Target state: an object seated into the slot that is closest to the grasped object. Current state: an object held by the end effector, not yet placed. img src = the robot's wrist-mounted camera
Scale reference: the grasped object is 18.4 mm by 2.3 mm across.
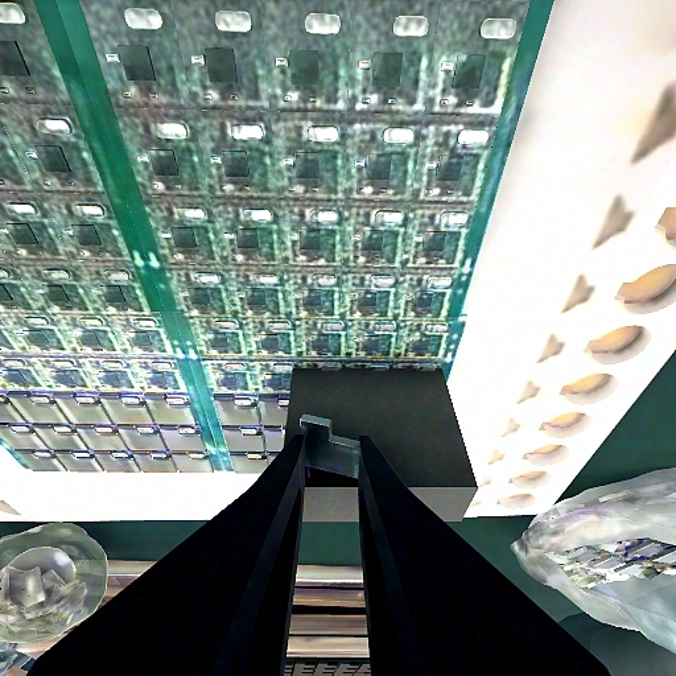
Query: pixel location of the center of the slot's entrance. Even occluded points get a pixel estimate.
x=343, y=468
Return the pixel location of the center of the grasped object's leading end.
x=331, y=469
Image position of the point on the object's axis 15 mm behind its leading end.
x=331, y=436
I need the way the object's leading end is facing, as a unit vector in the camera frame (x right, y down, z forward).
[-0.01, 0.84, 0.55]
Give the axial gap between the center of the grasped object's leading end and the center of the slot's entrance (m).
0.004
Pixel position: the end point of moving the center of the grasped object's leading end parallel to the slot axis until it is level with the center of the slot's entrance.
x=331, y=475
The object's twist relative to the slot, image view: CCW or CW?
CW
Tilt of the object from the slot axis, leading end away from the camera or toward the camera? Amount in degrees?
7.6 deg toward
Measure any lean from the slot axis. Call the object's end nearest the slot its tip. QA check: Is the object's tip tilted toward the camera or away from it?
The tip is tilted 7.6° toward the camera.
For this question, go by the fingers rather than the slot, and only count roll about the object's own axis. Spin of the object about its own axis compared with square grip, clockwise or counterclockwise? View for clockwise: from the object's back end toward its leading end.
Clockwise
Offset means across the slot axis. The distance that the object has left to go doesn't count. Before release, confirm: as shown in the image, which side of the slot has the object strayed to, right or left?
Left
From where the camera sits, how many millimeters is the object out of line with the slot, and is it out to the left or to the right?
4 mm, to the left
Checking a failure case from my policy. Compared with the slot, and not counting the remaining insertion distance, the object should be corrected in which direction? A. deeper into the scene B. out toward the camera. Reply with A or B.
A
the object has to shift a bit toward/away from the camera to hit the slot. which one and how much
away, 3 mm
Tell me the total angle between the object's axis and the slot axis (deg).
7.6
